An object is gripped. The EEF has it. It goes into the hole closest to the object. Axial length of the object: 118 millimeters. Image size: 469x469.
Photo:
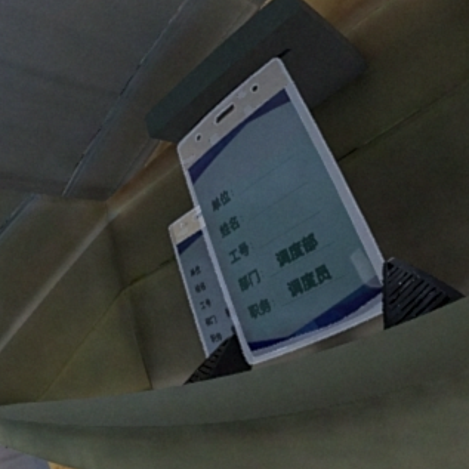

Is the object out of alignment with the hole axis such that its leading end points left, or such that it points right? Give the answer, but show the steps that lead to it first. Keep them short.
Leading end at (221, 103)
50 mm back along its center line: (256, 191)
If it were straight, that would be at (254, 194)
The difference has a component of 3.3 px right
At about 2.31 px/mm, that's 3.3 / 2.31 = 1.4 mm
Its tail end leans asin(1.4 / 50) = 2° that way, so its leading end points left
Answer: left
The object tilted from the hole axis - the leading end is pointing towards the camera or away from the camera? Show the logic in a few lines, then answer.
Leading end at (221, 103)
50 mm back along its center line: (256, 191)
If it were straight, that would be at (254, 194)
The difference has a component of 2.1 px towards the camera
At about 0.79 px/mm, that's 2.1 / 0.79 = 2.7 mm
Its tail end leans asin(2.7 / 50) = 3° that way, so its leading end points away from the camera
Answer: away
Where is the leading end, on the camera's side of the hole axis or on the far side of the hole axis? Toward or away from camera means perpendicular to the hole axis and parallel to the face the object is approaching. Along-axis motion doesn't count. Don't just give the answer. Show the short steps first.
Leading end at (221, 103), hole at (234, 91)
Gap along the axis ≈ 10.3 mm
Pushed straight in, it lands at (215, 87)
Its miss has a component of 10.3 px towards the camera
Scale that way ≈ 1.12 px/mm
Offset = 10.3 / 1.12 = 9.2 mm
Answer: camera's side
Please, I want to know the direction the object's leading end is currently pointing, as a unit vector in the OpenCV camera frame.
[-0.33, -0.81, 0.48]
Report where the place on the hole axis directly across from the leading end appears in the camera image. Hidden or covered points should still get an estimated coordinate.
(240, 107)
